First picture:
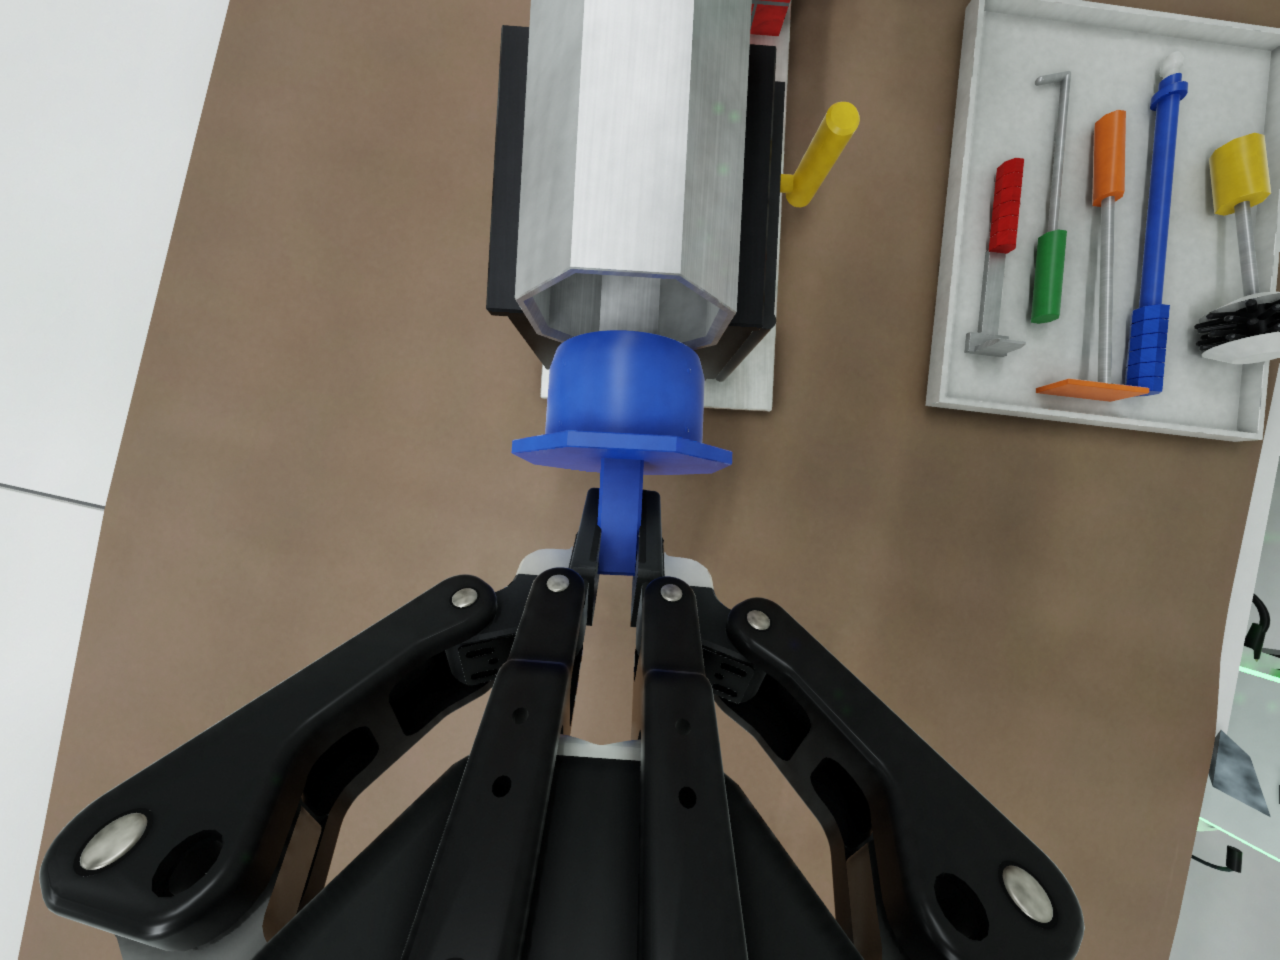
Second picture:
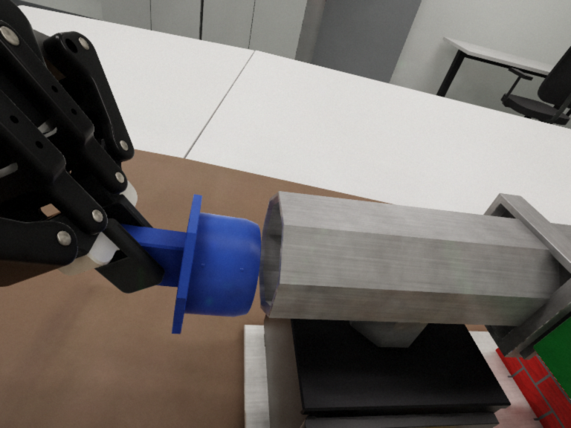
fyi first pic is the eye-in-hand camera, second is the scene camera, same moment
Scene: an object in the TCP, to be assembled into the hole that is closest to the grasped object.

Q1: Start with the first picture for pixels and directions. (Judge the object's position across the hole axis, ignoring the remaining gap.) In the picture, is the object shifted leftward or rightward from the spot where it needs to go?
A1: It's shifted rightward.

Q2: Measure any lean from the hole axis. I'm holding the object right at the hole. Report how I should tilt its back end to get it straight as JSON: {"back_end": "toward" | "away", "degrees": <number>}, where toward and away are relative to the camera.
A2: {"back_end": "away", "degrees": 3.9}

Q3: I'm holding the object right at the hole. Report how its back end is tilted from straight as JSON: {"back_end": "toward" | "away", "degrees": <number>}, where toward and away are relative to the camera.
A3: {"back_end": "toward", "degrees": 3.9}

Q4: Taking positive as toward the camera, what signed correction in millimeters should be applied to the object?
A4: +11.2 mm

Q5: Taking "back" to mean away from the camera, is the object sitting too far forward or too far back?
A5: too far back

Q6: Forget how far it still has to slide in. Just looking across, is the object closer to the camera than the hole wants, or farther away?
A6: farther away
